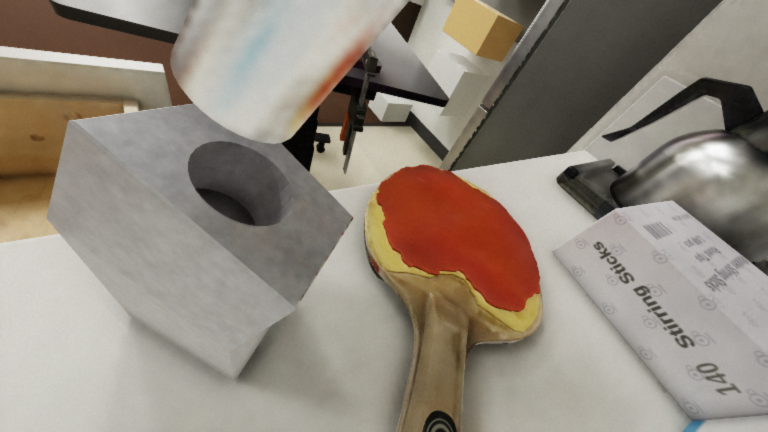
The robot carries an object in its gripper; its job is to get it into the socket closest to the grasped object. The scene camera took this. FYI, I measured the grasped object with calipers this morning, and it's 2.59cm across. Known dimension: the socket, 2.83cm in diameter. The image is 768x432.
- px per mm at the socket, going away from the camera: 2.5
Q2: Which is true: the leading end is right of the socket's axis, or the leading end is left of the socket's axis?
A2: left
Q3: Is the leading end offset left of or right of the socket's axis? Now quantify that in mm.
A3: left, 11.9 mm
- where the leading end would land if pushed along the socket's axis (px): [204, 154]
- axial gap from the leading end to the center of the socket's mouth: 19.5 mm
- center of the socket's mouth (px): [248, 182]
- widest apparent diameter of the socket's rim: 115 px
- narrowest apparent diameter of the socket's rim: 71 px
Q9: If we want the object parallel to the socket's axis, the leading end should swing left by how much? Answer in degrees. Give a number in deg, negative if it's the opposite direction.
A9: -1
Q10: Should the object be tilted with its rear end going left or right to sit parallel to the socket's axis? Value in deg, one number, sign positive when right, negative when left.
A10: -1
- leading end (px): [239, 100]
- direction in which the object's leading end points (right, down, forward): [-0.72, 0.51, 0.46]
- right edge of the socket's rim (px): [292, 208]
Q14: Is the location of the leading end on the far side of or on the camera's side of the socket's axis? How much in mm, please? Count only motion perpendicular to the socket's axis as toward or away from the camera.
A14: far side, 0.5 mm
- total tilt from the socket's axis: 1 degree
